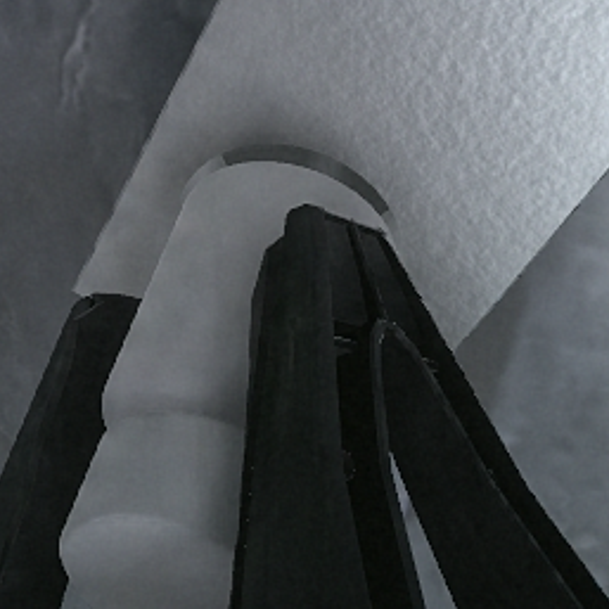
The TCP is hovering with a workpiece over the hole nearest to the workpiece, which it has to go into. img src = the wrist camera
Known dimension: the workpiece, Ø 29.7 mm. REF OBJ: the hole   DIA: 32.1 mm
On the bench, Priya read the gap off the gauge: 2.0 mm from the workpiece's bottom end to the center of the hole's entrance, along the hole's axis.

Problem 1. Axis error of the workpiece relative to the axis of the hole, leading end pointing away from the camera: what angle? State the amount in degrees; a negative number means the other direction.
-8
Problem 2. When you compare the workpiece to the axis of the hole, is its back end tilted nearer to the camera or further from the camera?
further
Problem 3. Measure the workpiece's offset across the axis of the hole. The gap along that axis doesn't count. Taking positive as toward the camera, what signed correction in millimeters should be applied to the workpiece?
-2.9 mm
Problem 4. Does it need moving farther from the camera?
Yes.
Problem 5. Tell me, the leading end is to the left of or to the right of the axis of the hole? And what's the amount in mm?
0.2 mm right
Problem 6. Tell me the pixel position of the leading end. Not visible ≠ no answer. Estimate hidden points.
[289, 235]
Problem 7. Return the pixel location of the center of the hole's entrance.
[285, 242]
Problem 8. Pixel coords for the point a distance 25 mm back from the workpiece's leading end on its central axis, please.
[243, 384]
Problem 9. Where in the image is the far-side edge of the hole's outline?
[260, 323]
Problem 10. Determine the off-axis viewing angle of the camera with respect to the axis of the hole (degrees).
39
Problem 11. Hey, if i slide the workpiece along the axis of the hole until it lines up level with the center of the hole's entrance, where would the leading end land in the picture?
[291, 226]
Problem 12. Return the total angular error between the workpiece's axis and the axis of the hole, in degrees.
8
